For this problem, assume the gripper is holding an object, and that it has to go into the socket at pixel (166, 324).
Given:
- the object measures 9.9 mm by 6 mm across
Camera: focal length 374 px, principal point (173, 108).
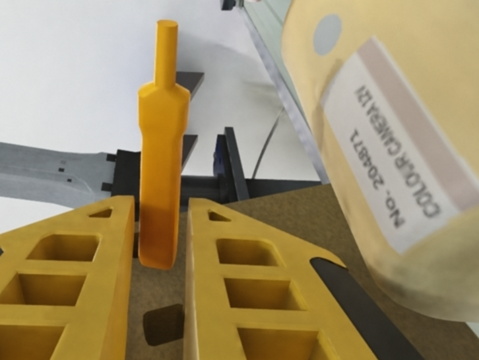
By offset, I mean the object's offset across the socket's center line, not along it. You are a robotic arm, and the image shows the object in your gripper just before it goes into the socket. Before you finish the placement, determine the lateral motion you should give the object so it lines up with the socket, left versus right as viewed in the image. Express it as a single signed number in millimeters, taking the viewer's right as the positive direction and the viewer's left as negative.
+3 mm
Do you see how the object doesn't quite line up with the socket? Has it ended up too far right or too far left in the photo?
It's ended up too far left.
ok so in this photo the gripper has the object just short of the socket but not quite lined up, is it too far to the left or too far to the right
too far to the left
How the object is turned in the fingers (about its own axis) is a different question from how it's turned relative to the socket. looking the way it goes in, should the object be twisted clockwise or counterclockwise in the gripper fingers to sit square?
counterclockwise
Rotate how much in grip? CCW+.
+8.1°
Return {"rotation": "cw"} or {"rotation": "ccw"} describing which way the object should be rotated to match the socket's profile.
{"rotation": "ccw"}
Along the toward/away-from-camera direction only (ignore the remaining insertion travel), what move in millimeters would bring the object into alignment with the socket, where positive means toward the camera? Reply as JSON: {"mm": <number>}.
{"mm": 9}
